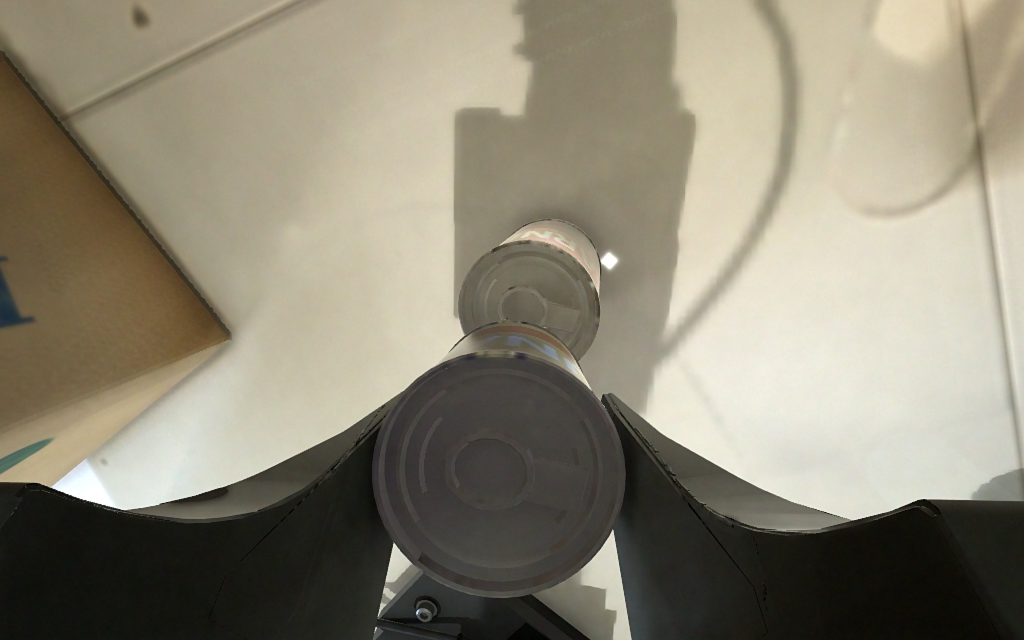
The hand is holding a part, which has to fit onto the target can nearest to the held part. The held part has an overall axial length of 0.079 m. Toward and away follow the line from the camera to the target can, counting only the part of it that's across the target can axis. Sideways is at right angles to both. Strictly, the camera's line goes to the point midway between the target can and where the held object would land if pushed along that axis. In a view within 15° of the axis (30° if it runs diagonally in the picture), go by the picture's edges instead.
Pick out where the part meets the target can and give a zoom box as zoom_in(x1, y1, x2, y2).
zoom_in(160, 60, 740, 640)
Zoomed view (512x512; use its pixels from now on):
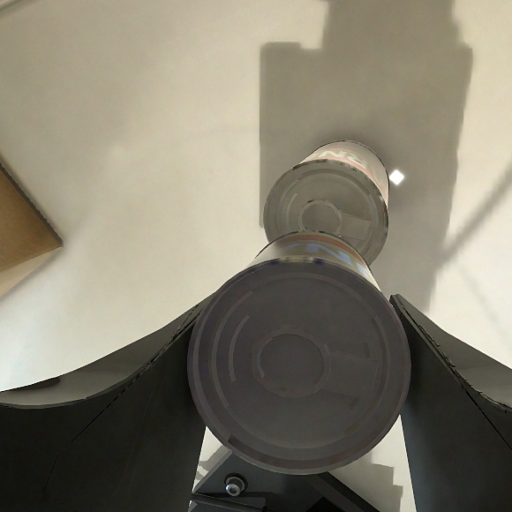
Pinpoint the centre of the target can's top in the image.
(324, 222)
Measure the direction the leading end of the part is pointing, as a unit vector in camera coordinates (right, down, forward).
[0.03, -0.08, 1.00]
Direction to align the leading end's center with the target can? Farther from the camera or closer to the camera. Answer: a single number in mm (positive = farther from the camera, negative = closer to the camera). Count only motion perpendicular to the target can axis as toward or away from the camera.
-26
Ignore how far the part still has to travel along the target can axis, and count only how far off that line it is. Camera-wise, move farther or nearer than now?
Nearer
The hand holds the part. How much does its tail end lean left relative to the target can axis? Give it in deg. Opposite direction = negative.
-2
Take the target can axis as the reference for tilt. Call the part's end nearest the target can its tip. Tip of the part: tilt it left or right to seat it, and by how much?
Right by 2°
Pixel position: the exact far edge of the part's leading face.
(284, 353)
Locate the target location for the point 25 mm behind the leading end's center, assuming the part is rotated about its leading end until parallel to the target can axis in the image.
(298, 323)
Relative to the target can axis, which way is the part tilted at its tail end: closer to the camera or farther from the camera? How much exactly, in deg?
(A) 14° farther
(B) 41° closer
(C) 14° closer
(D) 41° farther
C
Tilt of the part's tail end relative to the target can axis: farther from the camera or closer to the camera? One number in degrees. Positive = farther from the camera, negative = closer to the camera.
-14
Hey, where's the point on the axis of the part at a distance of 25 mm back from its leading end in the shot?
(307, 310)
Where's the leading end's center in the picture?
(309, 294)
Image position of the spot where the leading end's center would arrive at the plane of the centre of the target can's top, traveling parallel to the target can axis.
(315, 279)
